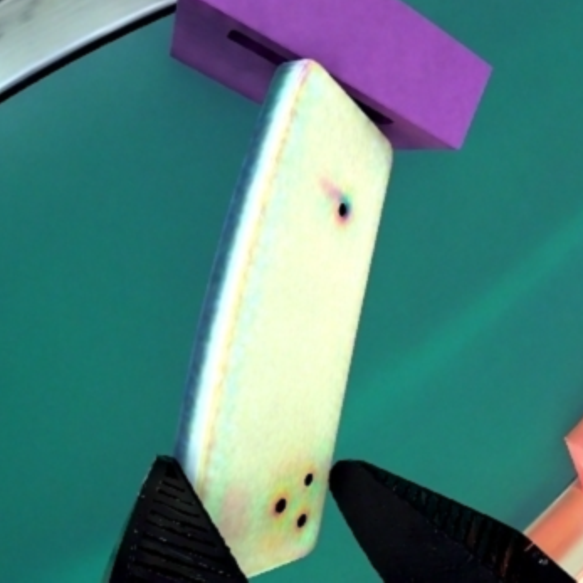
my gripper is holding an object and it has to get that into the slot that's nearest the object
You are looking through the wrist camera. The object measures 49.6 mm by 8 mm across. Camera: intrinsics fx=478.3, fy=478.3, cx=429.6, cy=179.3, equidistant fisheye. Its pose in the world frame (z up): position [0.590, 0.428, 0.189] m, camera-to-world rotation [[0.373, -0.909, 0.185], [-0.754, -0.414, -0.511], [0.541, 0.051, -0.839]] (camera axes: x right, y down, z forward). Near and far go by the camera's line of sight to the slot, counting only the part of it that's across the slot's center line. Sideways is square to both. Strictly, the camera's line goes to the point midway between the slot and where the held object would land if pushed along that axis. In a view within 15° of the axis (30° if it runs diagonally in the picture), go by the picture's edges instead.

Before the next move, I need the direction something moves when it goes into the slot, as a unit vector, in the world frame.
[1.00, 0.00, 0.00]
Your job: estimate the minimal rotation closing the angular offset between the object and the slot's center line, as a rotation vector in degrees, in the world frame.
[0, -15, -4]
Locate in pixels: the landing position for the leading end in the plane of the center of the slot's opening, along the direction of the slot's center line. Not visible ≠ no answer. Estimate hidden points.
(351, 96)
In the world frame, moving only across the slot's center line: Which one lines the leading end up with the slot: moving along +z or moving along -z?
-z
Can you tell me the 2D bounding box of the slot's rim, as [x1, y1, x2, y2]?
[226, 27, 396, 124]
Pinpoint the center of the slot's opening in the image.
(312, 79)
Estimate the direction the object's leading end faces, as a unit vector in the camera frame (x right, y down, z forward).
[0.17, -0.92, 0.36]
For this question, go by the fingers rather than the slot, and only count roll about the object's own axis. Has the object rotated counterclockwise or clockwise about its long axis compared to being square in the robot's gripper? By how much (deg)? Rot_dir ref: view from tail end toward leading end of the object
13.8° clockwise
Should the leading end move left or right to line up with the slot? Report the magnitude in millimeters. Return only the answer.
11.4 mm left
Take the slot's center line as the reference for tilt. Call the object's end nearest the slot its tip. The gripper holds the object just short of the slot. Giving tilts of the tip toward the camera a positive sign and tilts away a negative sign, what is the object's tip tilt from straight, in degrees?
-13.2°
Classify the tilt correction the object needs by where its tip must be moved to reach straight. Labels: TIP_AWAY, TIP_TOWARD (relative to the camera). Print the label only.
TIP_TOWARD
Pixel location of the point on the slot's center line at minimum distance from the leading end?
(308, 87)
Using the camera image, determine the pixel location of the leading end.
(347, 105)
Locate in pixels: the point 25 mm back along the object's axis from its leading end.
(323, 192)
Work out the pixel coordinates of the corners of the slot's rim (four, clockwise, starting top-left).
(232, 27), (396, 122), (380, 124), (226, 37)
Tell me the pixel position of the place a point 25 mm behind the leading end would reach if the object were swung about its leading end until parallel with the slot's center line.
(307, 191)
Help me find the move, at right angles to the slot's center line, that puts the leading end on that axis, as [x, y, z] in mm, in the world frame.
[0.0, 10.6, -4.5]
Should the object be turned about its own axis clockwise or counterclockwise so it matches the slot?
Counterclockwise
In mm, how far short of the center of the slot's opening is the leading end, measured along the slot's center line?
2.5 mm
